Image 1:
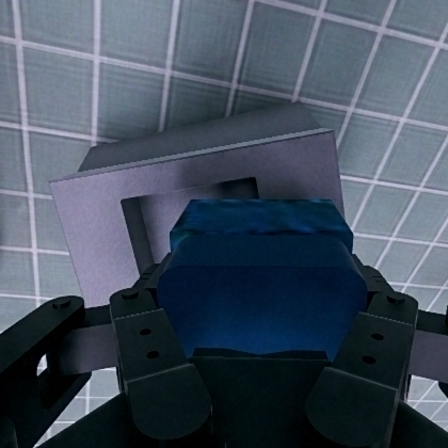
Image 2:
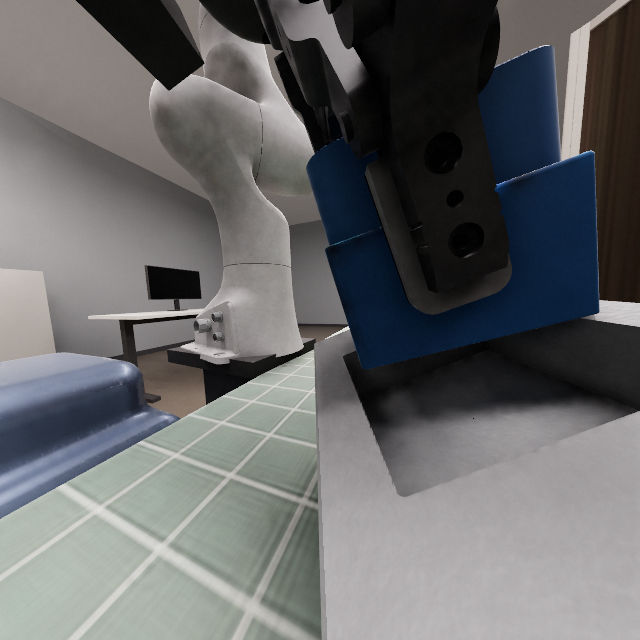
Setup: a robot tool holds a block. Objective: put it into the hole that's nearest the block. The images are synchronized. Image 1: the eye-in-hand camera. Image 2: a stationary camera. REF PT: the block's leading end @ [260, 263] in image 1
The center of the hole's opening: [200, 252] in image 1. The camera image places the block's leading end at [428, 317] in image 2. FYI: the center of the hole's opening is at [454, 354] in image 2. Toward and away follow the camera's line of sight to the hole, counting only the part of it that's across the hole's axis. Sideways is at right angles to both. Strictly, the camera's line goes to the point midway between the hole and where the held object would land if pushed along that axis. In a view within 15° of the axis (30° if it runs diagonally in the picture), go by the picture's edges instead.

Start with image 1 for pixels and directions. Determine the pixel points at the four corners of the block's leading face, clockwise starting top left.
[189, 199], [332, 198], [325, 323], [196, 320]

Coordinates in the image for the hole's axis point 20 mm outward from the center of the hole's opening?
[193, 270]

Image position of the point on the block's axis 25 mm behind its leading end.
[260, 292]

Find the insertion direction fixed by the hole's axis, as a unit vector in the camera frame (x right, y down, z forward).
[0.04, -0.23, 0.97]

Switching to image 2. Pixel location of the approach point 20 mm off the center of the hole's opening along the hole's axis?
[436, 293]

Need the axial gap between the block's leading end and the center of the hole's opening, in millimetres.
3.7

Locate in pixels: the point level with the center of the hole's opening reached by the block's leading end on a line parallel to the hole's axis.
[430, 325]

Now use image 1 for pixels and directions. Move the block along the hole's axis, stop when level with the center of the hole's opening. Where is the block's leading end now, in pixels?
[260, 260]

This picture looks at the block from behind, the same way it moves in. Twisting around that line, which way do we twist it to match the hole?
Counterclockwise.

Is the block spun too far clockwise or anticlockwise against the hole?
clockwise

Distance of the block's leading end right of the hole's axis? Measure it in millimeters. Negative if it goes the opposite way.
28.5

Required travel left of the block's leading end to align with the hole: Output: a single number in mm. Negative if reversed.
28.5

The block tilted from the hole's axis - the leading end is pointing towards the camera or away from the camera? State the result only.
towards

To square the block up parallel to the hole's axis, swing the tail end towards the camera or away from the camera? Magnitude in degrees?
4° towards

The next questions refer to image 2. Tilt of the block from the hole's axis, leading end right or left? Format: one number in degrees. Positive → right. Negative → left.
-4

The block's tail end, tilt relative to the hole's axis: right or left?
right
